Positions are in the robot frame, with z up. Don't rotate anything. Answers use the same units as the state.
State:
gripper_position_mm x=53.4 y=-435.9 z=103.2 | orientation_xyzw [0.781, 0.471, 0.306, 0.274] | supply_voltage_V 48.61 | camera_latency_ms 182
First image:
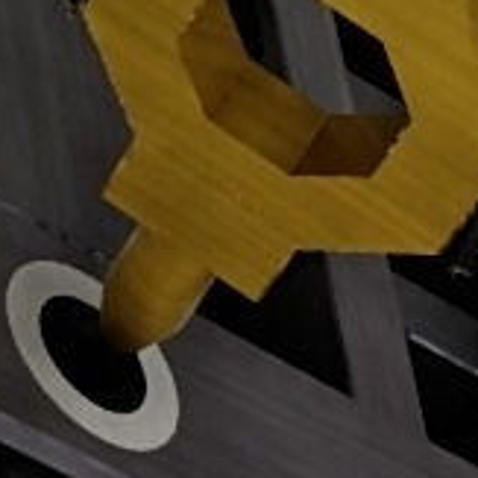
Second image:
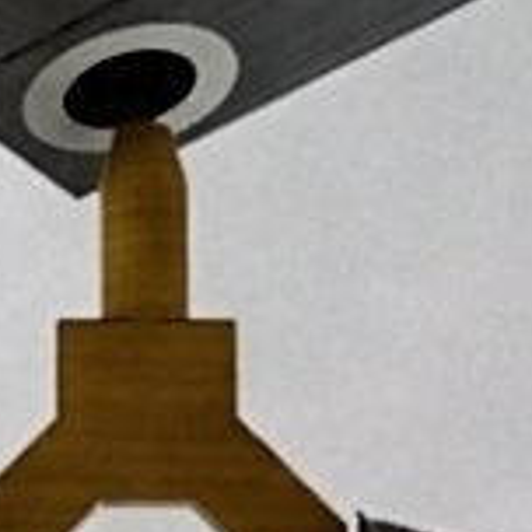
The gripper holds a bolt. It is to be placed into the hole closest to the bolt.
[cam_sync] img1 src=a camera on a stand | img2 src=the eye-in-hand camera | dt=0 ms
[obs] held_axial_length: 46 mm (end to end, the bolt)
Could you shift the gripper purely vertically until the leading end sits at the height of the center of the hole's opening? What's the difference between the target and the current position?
x=0.0 y=0.0 z=-3.0

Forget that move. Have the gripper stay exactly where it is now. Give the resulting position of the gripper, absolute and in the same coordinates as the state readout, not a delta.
x=53.4 y=-435.9 z=103.2
